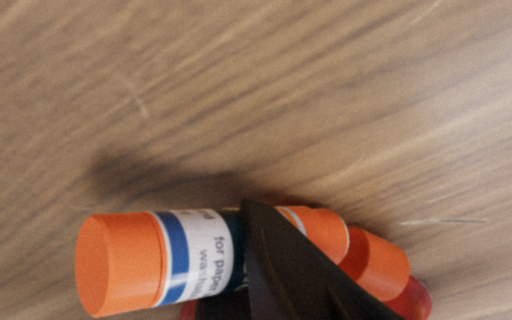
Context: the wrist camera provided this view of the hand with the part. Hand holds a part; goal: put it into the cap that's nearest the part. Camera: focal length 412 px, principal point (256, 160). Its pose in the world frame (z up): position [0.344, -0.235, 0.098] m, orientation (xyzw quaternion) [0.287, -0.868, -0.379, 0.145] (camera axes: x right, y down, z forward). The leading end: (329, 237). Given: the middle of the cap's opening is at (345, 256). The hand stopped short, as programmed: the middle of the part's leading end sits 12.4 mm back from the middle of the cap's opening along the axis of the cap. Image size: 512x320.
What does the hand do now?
Tilt the part's tail end 19° toward the top of the picture and 13° to the far side, pivoting on its leading end. Move the part 4.5 mm toward the bottom of the picture and 0.5 mm to the far side. Then guide it straight in.
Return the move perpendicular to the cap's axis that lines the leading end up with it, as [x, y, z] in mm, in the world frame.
[0.0, 3.4, 3.0]
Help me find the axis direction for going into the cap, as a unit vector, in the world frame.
[-1.00, 0.00, 0.00]
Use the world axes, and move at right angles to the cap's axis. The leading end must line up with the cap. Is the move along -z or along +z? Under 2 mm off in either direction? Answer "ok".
+z
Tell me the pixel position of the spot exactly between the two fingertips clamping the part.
(239, 226)
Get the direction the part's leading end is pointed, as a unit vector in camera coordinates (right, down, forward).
[0.75, 0.05, 0.66]
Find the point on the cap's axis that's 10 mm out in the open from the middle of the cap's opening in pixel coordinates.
(328, 249)
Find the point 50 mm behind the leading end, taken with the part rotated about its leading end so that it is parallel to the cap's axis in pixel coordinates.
(226, 193)
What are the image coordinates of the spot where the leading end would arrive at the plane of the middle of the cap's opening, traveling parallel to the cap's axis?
(350, 246)
